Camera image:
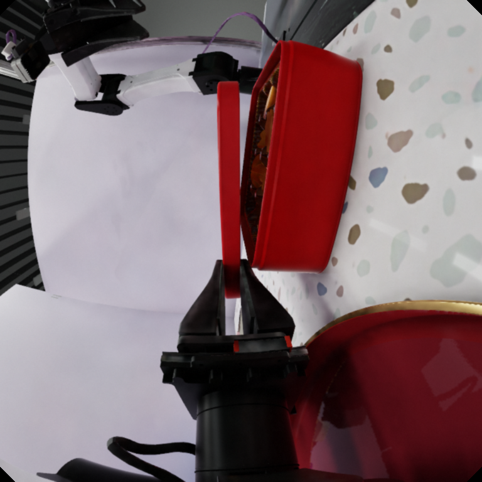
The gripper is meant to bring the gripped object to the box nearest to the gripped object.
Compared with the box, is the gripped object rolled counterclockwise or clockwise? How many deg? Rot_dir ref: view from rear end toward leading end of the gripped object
clockwise, 5°

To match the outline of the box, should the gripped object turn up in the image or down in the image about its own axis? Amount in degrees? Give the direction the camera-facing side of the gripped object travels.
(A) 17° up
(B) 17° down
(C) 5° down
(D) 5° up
D

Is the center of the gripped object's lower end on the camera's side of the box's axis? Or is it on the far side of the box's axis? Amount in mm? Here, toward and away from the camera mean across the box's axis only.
Can't tell exactly from this view: probably between 16 mm to the camera's side and 15 mm to the far side. I'd look again from closer, or from another side.

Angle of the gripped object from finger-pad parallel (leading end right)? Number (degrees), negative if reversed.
+89

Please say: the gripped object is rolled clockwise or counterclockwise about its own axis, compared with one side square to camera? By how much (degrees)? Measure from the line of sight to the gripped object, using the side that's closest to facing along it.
clockwise, 14°

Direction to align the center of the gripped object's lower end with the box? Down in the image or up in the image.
up

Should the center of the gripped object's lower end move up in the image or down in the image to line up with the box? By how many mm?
up, 33 mm

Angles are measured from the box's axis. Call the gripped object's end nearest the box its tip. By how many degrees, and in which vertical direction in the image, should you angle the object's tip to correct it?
7° down

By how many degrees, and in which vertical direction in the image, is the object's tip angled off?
7° up

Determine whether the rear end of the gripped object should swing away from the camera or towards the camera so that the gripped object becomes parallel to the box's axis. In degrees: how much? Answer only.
towards, 1°
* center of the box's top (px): [252, 152]
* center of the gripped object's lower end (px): [236, 181]
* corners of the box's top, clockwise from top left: [284, 31], [251, 278], [237, 211], [252, 89]
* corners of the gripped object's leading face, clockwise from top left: [240, 74], [241, 309], [234, 223], [233, 103]
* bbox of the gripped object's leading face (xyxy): [233, 74, 241, 309]
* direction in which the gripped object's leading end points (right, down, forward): [1.00, -0.03, 0.05]
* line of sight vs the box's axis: 83°
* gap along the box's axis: 13 mm
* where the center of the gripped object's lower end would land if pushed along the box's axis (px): [248, 182]
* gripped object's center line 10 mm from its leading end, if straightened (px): [226, 180]
